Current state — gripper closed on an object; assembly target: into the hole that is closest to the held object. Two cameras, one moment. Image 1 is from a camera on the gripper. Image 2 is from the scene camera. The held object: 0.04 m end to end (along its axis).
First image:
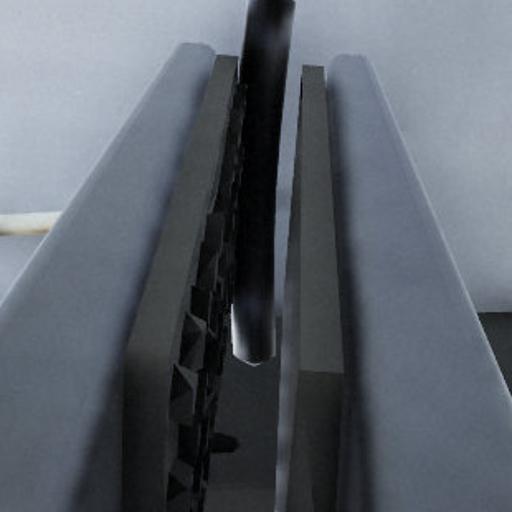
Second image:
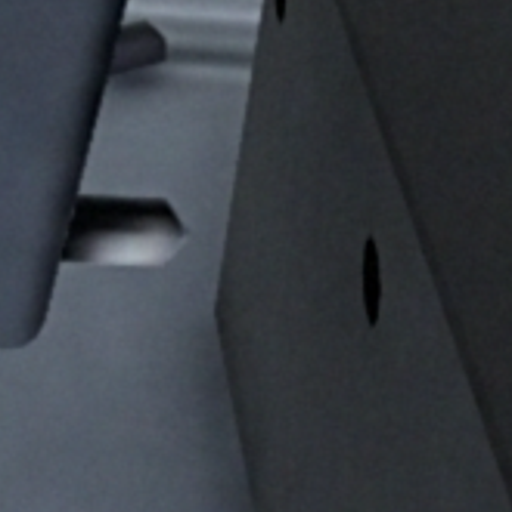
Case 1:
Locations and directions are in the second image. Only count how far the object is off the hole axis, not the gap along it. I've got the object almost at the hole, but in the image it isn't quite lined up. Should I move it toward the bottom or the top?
bottom

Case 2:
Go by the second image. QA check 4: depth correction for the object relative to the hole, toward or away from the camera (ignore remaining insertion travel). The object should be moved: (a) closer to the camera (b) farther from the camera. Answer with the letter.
a

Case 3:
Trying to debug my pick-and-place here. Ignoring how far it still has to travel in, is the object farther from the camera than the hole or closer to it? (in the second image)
Farther
